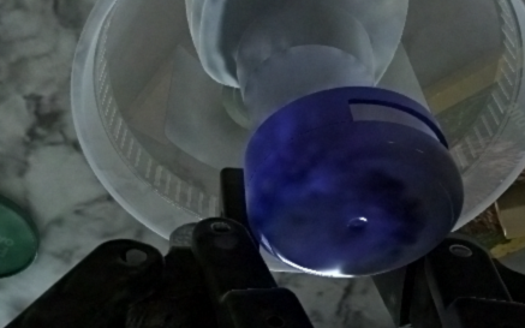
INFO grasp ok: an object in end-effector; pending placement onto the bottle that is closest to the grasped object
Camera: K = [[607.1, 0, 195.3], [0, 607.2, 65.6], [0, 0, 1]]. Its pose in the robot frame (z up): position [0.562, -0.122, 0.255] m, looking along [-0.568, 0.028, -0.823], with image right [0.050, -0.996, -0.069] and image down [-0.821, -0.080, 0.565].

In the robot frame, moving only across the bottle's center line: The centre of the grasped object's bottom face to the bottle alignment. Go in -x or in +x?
-x
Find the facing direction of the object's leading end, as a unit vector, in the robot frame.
[0.05, 0.06, -1.00]
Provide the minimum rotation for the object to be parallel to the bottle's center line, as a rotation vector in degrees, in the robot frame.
[-3, 3, 0]
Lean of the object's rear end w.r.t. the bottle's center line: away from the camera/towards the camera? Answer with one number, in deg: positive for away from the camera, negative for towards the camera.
4
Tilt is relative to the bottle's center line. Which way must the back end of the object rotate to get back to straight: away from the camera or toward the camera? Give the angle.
Toward the camera, 4°
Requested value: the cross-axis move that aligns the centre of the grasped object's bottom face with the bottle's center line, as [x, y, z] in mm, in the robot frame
[-1.7, 4.7, 0.0]
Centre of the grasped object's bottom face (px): (342, 161)
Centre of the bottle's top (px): (308, 99)
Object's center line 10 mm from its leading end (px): (351, 200)
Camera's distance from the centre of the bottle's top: 14.5 cm
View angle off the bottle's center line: 38 deg
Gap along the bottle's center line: 22.2 mm
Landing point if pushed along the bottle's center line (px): (329, 95)
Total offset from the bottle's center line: 5.0 mm
